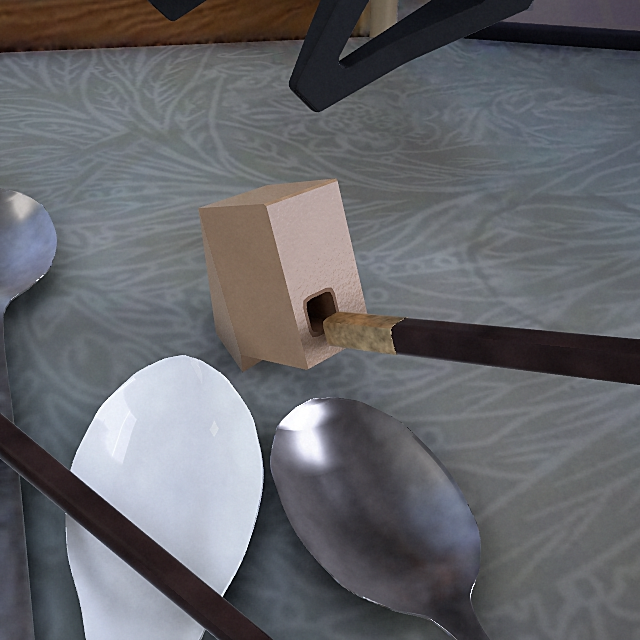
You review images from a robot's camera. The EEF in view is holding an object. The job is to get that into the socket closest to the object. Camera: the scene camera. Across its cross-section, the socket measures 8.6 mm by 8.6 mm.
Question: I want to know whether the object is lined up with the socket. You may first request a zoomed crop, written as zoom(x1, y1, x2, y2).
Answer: zoom(240, 240, 410, 410)
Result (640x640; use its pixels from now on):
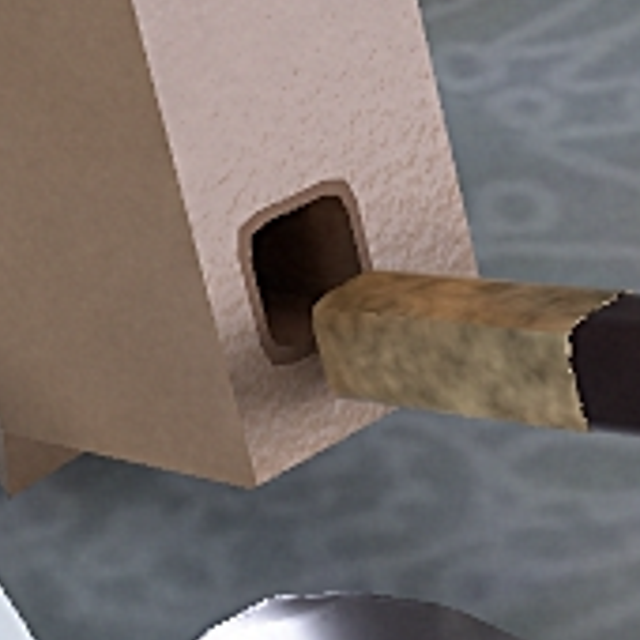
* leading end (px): (347, 332)
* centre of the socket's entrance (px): (309, 271)
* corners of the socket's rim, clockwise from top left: (243, 232), (342, 185), (371, 308), (275, 358)
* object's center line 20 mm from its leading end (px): (586, 358)
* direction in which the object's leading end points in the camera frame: [-0.68, -0.07, 0.73]
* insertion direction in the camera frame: [-0.64, -0.09, 0.76]
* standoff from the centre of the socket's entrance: 1.8 mm
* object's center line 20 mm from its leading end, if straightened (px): (574, 366)
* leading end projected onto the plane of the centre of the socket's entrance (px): (328, 329)
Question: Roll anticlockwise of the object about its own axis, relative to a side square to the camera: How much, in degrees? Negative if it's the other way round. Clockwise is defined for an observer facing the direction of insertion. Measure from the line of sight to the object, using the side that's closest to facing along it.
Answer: 28
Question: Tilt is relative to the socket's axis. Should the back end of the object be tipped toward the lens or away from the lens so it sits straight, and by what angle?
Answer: Toward the lens, 3°
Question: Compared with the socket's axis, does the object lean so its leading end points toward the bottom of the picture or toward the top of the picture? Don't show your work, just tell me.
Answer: down
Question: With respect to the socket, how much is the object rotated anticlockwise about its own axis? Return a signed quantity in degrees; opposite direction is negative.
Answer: 1
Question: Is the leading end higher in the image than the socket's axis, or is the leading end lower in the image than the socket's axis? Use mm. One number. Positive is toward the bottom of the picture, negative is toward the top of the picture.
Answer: 3.5
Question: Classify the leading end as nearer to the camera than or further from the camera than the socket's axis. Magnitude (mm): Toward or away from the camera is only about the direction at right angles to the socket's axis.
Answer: further, 2.3 mm
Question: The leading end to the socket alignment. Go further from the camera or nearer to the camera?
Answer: nearer
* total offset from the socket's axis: 4.2 mm
